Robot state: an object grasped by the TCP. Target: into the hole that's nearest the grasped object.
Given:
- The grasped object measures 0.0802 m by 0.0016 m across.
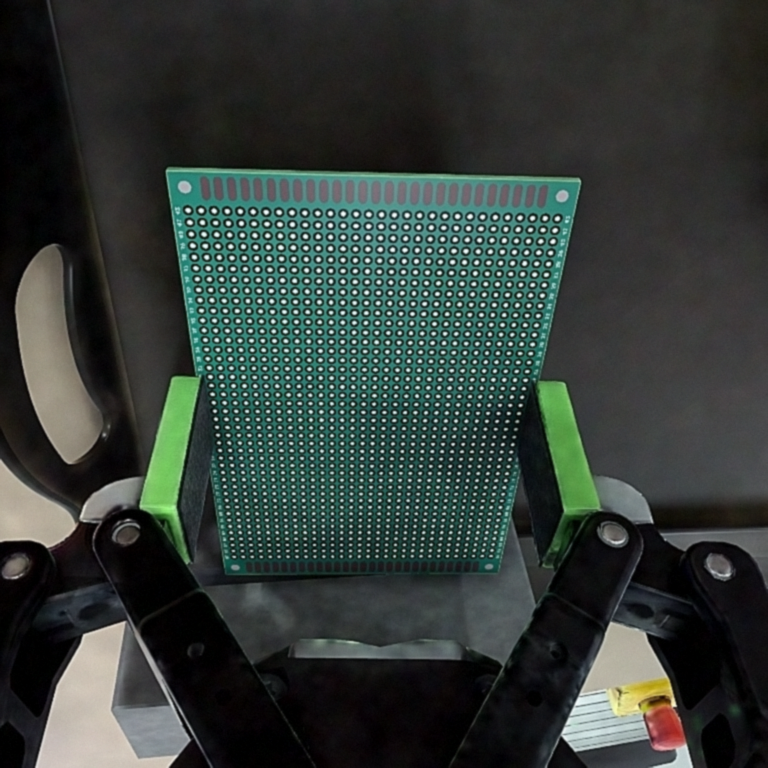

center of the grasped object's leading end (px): (363, 572)
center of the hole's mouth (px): (333, 569)
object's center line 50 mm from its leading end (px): (367, 445)
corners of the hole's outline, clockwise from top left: (189, 569), (470, 551), (474, 568), (187, 587)
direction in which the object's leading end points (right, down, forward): [-0.04, 0.80, 0.60]
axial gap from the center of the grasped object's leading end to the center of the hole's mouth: 1.9 mm
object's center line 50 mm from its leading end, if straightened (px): (368, 465)
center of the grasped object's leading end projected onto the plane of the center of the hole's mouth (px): (362, 575)
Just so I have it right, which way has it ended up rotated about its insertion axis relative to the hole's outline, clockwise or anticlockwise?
Clockwise
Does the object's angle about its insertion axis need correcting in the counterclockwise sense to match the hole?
Yes.
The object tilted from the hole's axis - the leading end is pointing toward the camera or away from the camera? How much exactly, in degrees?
toward, 8 degrees
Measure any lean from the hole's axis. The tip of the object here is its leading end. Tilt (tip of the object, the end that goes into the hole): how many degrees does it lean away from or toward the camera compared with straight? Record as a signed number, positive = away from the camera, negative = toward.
-8°
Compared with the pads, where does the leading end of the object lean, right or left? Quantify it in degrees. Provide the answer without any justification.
0 degrees
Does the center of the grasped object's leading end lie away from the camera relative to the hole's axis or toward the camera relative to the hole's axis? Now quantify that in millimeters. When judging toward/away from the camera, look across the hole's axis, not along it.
toward, 2.1 mm
